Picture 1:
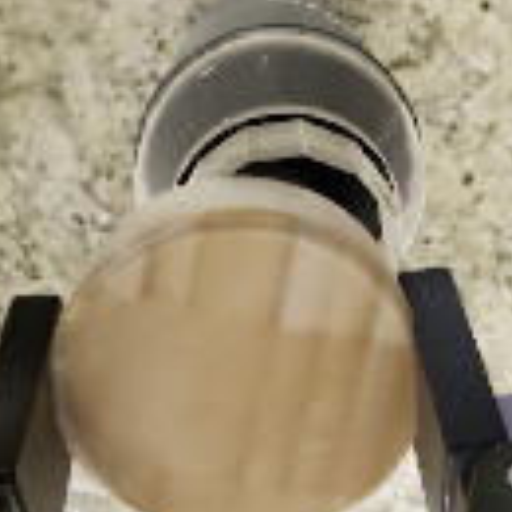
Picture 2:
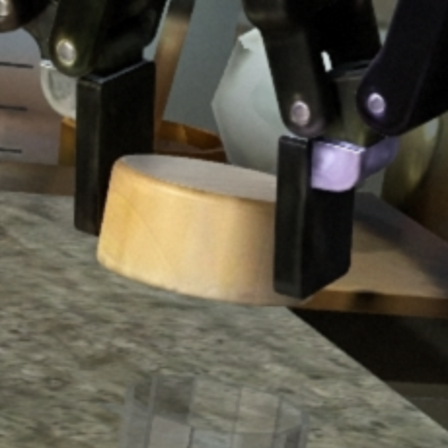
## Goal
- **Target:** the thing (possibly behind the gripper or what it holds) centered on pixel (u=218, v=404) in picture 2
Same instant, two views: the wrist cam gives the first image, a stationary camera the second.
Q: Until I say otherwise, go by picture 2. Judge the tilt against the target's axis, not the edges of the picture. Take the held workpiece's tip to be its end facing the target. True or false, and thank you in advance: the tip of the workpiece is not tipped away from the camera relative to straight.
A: True

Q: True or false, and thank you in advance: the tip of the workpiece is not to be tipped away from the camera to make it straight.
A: False

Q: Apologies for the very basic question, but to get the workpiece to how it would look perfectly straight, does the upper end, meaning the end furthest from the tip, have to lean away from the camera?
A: No

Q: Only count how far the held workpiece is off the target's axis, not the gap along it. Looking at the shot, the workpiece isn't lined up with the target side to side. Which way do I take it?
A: Right

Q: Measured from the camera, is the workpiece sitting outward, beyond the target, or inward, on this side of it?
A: Outward

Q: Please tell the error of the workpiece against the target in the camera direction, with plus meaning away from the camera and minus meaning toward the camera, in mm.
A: +3.7 mm

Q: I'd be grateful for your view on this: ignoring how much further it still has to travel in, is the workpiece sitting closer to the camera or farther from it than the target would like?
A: farther

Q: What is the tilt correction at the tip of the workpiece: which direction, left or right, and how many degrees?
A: Right, 1.6°
